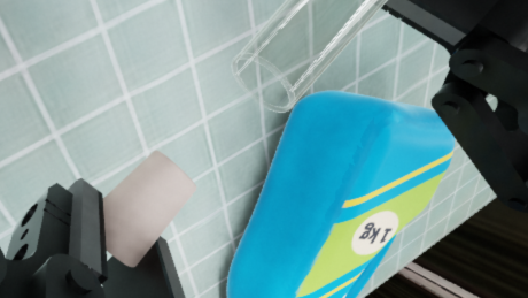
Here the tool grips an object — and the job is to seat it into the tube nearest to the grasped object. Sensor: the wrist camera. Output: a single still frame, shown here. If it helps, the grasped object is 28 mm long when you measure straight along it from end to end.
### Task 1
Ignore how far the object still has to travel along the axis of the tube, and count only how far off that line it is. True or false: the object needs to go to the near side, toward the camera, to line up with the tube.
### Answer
True
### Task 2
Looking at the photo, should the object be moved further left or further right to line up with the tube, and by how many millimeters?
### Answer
Further right, 2 mm
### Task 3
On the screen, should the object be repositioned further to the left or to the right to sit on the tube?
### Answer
It should be repositioned further to the right.
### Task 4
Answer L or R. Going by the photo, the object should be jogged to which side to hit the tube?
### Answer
R
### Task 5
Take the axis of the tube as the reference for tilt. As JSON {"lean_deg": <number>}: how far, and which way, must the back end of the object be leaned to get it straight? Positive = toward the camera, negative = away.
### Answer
{"lean_deg": 2.1}
